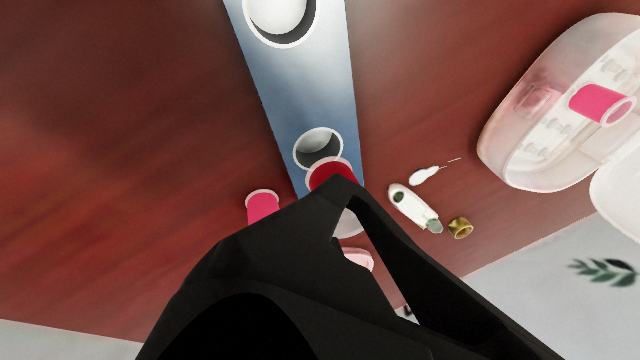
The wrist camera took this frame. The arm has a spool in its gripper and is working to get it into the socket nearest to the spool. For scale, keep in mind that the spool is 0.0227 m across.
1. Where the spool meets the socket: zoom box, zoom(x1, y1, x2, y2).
zoom(220, 70, 390, 240)
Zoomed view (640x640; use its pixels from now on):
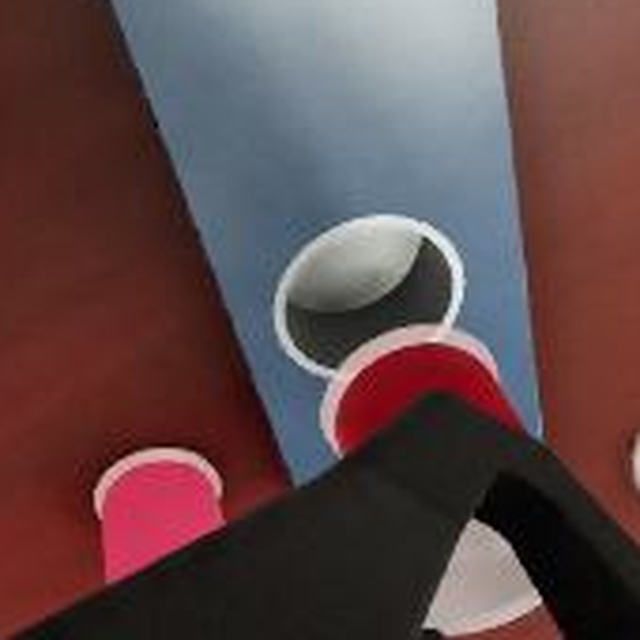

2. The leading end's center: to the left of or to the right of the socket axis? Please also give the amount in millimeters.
0.6 mm left

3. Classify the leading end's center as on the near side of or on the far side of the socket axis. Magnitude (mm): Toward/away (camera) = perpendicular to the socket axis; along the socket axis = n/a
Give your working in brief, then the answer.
Leading end at [409, 397], socket at [370, 303]
Gap along the axis ≈ 25.2 mm
Pushed straight in, it lands at [357, 285]
Its miss has a component of 21.9 px to the near side
Scale that way ≈ 5.56 px/mm
Offset = 21.9 / 5.56 = 3.9 mm
Answer: 3.9 mm to the near side

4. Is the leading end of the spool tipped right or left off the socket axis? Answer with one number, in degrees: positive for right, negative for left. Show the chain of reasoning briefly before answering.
Leading end at [409, 397]
20 mm back along its center line: [462, 513]
If it were straight, that would be at [462, 514]
The difference has a component of 0.2 px left
At about 9.17 px/mm, that's 0.2 / 9.17 = 0.0 mm
Its rear end leans asin(0.0 / 20) = 0° that way
Answer: 0

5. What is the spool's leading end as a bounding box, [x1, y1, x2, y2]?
[319, 322, 495, 465]

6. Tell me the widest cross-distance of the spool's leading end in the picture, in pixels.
184

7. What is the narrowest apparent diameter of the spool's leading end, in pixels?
132

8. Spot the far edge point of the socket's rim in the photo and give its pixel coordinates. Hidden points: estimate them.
[397, 362]

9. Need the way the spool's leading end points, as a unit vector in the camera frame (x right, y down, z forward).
[-0.27, -0.65, 0.72]
